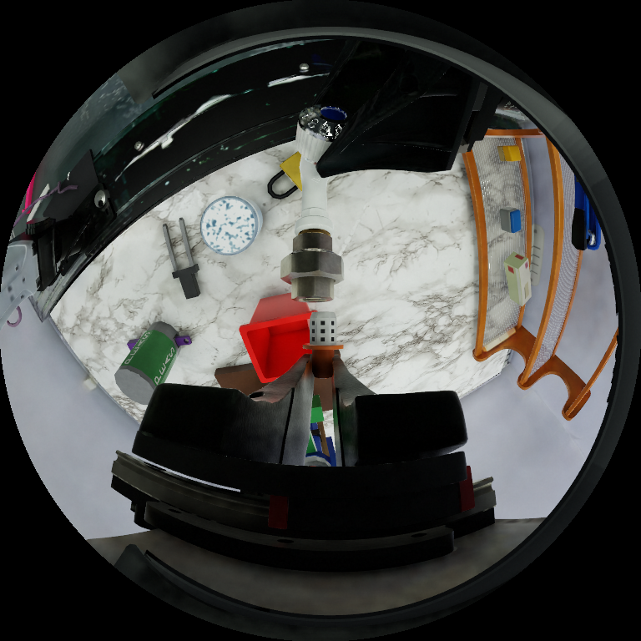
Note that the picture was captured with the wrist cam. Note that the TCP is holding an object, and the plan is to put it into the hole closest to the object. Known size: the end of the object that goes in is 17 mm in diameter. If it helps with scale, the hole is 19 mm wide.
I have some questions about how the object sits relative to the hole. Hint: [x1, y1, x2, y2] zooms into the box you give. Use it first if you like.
[270, 270, 390, 390]
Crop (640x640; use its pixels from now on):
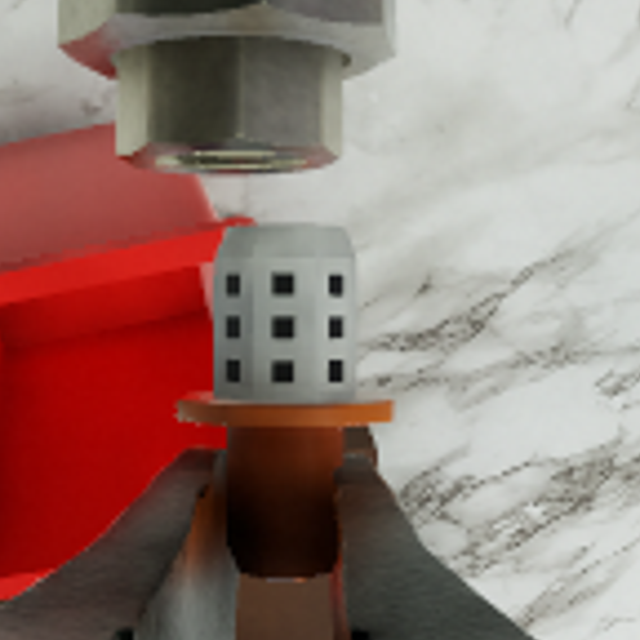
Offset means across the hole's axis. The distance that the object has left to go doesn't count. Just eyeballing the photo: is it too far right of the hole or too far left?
It's too far right.
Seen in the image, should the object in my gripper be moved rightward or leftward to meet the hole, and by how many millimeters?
Leftward, 6.8 mm
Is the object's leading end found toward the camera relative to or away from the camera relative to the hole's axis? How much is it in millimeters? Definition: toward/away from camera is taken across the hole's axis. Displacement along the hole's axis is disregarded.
Unclear from this view: probably between 12.0 mm toward and 6.0 mm away. A closer look or another angle would help.
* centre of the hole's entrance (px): (230, 163)
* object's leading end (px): (286, 227)
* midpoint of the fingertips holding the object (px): (285, 439)
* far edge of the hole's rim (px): (232, 173)
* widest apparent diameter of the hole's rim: 156 px
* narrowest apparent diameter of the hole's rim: 20 px
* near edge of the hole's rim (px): (228, 152)
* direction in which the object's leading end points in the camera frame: [0.00, -1.00, 0.03]
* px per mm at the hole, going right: 8.2
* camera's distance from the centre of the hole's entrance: 14.4 cm
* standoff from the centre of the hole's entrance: 7.9 mm
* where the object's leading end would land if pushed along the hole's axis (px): (286, 163)
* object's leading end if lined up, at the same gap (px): (231, 228)
